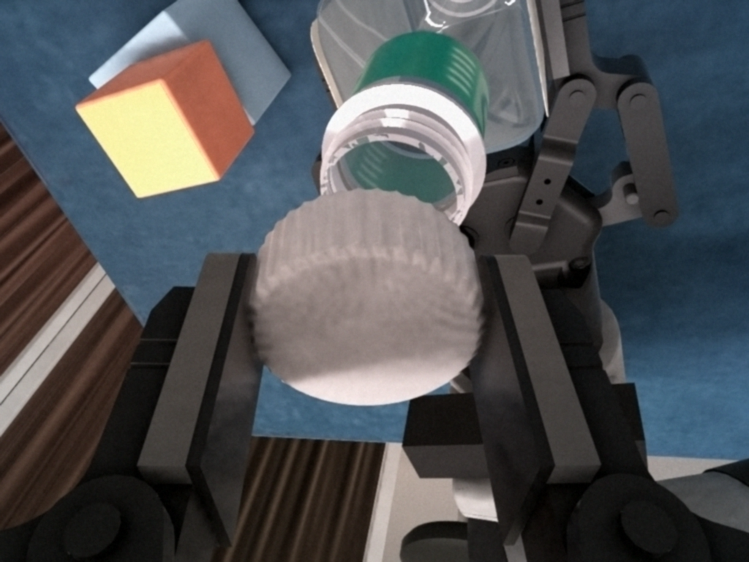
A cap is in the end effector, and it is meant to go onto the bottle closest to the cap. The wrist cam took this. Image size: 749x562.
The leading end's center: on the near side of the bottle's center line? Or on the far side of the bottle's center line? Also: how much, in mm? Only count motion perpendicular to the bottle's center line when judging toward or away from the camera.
2.5 mm to the near side
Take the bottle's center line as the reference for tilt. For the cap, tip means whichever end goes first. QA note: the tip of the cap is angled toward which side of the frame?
Left
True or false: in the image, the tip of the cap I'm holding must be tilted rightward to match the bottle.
True
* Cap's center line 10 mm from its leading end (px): (366, 322)
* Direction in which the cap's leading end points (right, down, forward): [-0.01, -0.68, 0.73]
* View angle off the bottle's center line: 36°
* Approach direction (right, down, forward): [0.19, -0.67, 0.72]
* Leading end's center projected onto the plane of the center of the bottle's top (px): (392, 190)
